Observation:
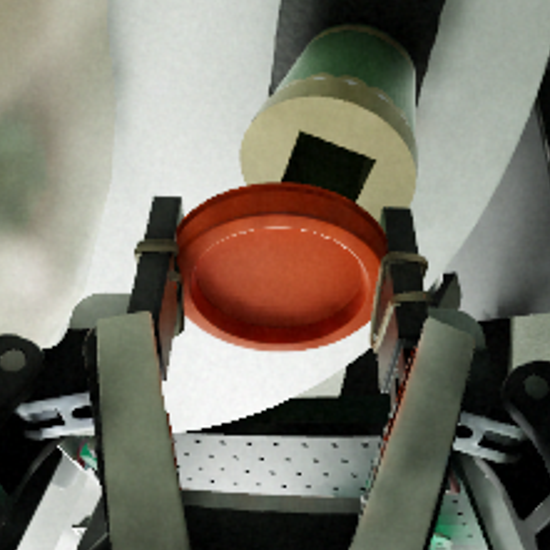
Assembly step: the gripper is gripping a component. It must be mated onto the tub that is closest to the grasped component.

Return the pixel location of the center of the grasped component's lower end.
(279, 266)
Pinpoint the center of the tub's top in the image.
(325, 174)
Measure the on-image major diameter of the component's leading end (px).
224 px
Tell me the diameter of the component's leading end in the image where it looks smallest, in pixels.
151 px
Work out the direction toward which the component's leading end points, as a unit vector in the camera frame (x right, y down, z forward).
[0.06, -0.67, 0.74]
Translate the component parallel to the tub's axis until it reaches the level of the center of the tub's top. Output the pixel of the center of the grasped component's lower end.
(307, 185)
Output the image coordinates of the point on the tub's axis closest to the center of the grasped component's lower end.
(300, 256)
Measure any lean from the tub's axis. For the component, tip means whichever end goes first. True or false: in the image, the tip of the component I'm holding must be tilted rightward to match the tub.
True
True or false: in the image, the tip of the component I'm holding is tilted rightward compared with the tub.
False
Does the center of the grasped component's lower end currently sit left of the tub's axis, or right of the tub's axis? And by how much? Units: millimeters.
left, 4 mm
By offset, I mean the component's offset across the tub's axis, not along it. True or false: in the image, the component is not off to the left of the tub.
False
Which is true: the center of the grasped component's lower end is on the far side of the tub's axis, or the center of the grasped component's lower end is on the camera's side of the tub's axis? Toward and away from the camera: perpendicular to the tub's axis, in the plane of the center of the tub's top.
far side
